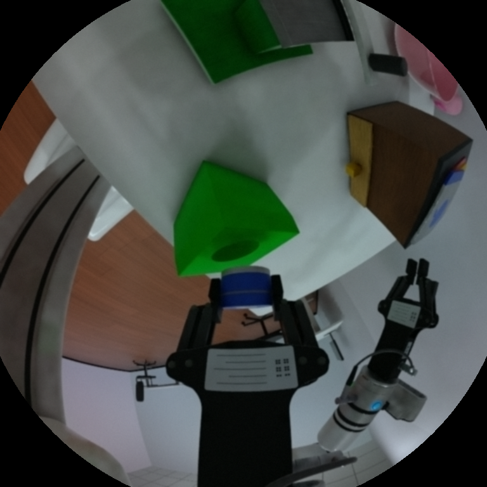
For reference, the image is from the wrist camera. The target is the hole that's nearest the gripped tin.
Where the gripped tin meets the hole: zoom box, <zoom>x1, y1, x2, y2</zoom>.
<zoom>170, 200, 290, 320</zoom>
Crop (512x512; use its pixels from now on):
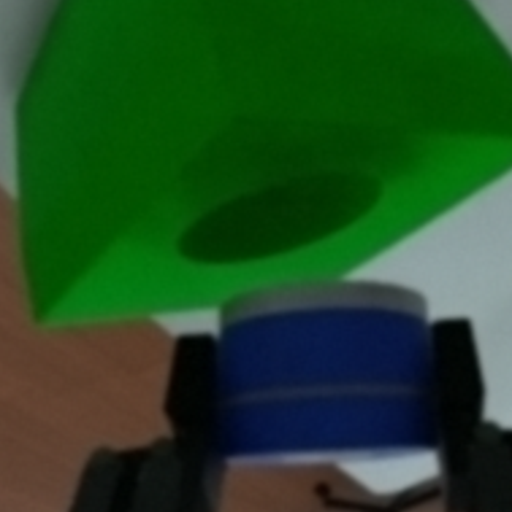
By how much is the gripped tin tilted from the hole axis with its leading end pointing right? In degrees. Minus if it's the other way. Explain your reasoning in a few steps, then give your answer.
Leading end at [322, 308]
20 mm back along its center line: [328, 418]
If it were straight, that would be at [357, 413]
The difference has a component of 29.1 px left
At about 5.73 px/mm, that's 29.1 / 5.73 = 5.1 mm
Its rear end leans asin(5.1 / 20) = 15° that way, so its leading end points right
=> +15
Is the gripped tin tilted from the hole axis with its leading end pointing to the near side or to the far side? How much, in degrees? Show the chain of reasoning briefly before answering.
If it were straight, the gripped tin would be seen about 78° from end-on
It's seen about 76° from end-on
Its rear end leans 78 - 76 = 2° to the near side, so its leading end points to the far side
=> 2° to the far side
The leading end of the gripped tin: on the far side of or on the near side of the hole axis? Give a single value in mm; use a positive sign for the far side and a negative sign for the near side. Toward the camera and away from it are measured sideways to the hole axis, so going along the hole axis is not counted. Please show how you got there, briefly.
Leading end at [322, 308], hole at [281, 222]
Gap along the axis ≈ 22.3 mm
Pushed straight in, it lands at [287, 198]
Its miss has a component of 21.0 px to the near side
Scale that way ≈ 1.68 px/mm
Offset = 21.0 / 1.68 = 12.5 mm
=> -12.5
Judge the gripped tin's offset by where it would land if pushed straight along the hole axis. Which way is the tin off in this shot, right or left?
It's off to the right.
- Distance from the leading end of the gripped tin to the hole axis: 12.8 mm
